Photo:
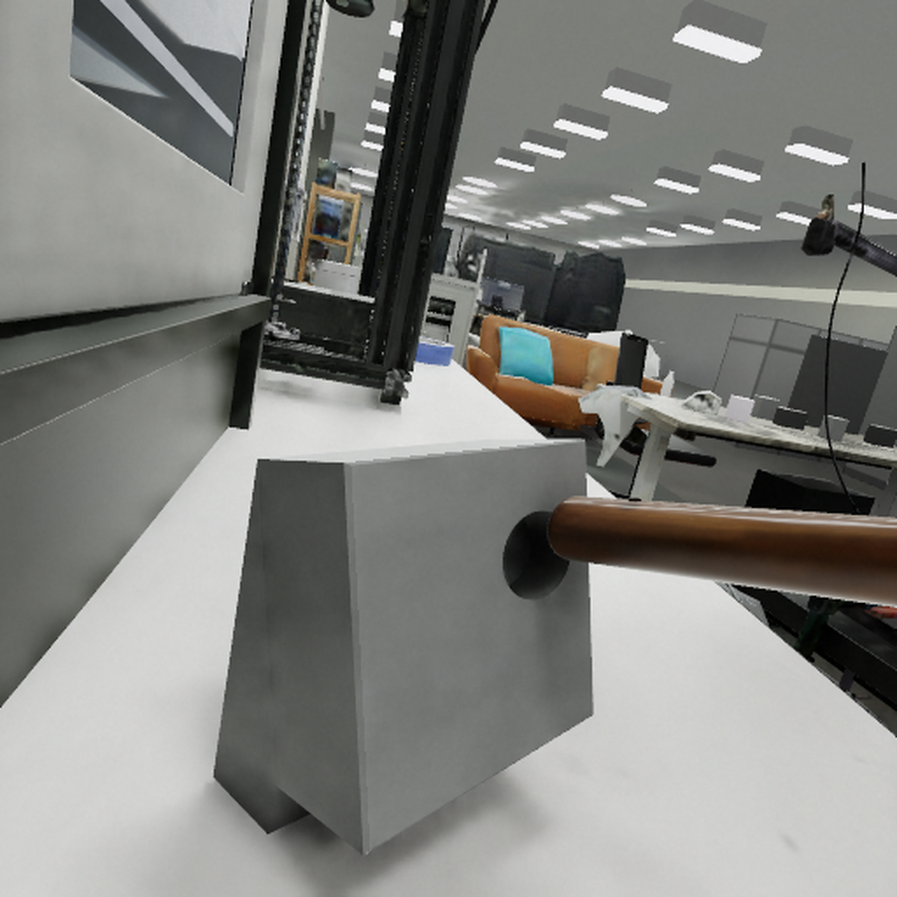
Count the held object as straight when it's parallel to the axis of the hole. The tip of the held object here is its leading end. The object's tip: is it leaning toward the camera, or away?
toward
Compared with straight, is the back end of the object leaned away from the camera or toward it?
Away from the camera
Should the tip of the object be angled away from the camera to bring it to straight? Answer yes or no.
yes
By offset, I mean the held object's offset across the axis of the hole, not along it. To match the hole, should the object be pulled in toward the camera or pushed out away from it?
Pulled in
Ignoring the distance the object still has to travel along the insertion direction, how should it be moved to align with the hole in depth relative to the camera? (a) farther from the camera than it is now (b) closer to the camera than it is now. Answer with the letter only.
b
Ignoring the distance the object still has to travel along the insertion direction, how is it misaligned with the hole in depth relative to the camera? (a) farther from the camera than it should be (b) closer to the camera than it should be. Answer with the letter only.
a
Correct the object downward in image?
Yes
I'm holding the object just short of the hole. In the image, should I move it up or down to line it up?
down
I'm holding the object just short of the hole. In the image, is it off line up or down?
up
